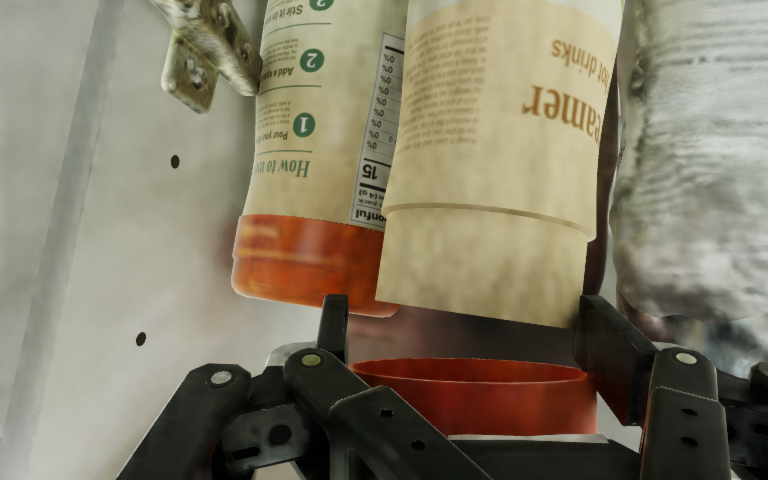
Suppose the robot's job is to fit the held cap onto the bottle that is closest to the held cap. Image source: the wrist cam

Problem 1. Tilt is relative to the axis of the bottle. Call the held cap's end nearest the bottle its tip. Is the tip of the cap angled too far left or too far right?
Too far left

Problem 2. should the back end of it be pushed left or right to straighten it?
left
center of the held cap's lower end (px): (466, 367)
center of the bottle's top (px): (474, 314)
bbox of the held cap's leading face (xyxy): [345, 357, 595, 383]
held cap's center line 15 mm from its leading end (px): (466, 418)
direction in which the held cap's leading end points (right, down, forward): [0.02, -0.99, 0.14]
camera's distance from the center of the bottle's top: 18.3 cm
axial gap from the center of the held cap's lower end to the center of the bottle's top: 16 mm
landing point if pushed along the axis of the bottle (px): (472, 314)
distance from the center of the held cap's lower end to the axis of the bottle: 17 mm
